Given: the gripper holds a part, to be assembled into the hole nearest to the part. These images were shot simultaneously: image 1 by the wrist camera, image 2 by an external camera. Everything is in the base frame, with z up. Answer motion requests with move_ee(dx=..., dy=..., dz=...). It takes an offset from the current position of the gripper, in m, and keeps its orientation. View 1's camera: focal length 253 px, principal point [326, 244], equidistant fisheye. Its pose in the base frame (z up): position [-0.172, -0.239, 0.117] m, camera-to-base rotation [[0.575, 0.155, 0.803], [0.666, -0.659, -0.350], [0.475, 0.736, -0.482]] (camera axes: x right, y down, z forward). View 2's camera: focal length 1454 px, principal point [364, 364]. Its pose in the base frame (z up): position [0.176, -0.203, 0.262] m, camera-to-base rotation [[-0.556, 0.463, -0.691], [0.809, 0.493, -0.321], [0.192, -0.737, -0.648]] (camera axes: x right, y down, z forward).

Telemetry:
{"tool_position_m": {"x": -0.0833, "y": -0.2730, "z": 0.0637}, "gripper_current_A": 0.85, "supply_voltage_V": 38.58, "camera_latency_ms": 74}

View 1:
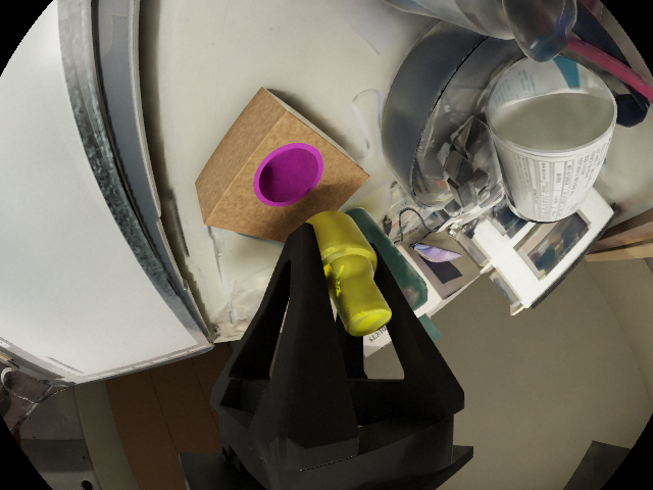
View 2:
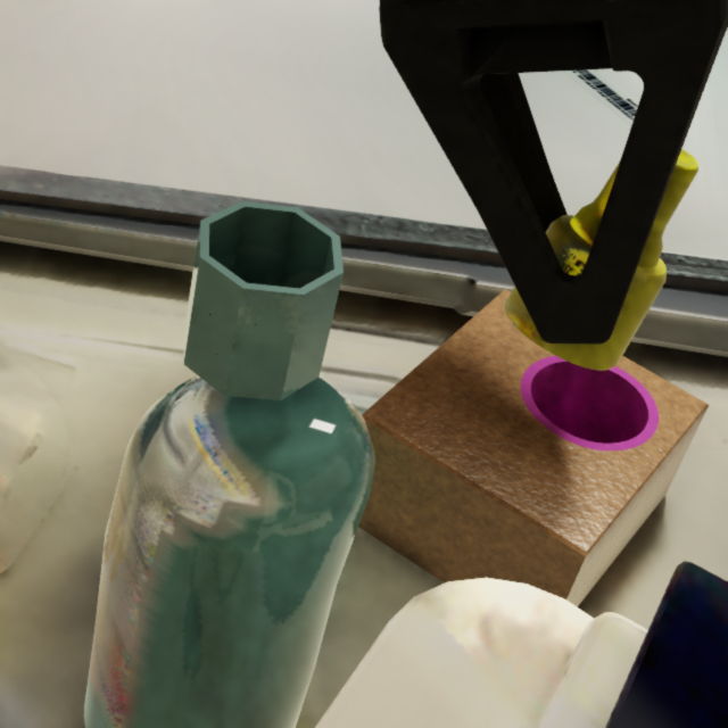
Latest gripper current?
0.85 A

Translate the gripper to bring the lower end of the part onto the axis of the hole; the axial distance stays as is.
move_ee(dx=-0.0169, dy=0.0082, dz=0.0000)

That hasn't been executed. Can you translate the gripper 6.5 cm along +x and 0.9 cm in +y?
move_ee(dx=0.0650, dy=0.0090, dz=0.0000)
